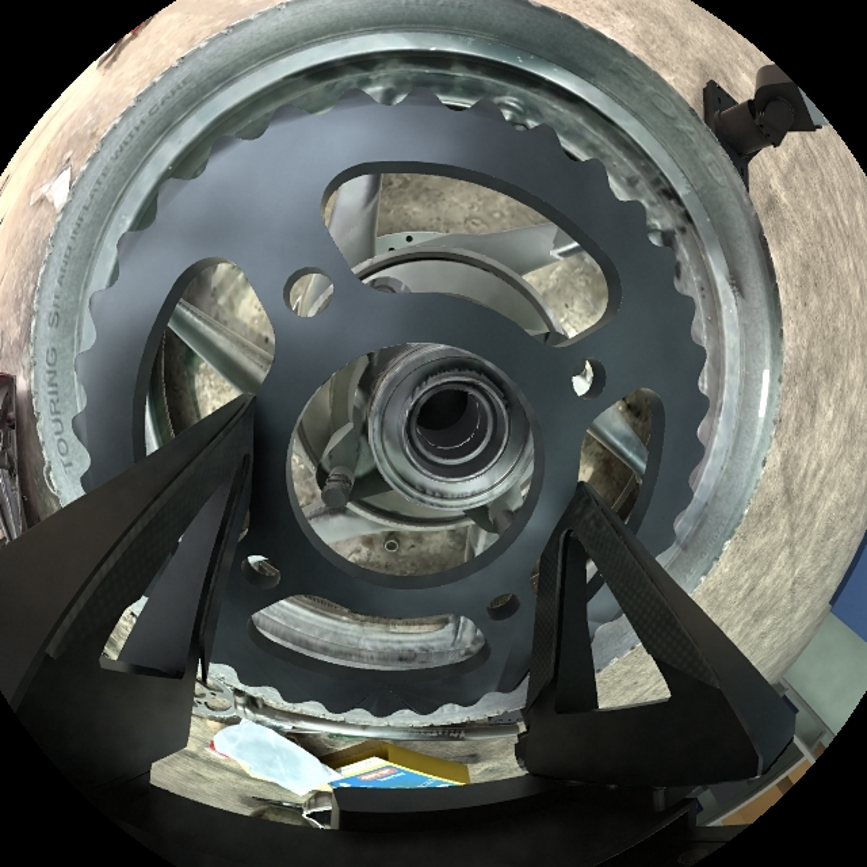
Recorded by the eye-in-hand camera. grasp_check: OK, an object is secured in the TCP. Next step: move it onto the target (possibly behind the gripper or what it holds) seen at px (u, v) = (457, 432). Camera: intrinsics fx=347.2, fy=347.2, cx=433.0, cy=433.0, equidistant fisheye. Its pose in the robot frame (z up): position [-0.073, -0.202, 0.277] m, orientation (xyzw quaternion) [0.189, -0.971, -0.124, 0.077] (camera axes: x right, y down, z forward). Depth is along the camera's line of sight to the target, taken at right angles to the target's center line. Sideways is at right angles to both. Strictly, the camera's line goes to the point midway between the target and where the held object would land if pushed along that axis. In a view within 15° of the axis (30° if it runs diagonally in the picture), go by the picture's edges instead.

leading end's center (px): (418, 472)
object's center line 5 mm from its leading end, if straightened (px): (419, 481)
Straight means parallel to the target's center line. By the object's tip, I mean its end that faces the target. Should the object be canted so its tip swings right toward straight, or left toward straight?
Right
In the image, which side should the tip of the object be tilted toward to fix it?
Right
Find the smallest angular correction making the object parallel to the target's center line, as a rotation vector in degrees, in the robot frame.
[-4, 3, 0]
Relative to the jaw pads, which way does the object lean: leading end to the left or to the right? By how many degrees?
0 degrees
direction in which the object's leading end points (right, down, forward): [-0.18, -0.23, 0.96]
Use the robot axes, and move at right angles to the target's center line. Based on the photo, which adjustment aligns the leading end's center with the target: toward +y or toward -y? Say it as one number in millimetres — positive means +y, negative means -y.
-7.1
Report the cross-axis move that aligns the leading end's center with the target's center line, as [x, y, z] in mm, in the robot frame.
[-12.1, -7.1, 0.0]
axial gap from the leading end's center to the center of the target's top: 26.8 mm
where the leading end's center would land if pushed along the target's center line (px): (412, 439)
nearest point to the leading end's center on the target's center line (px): (476, 463)
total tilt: 5 degrees
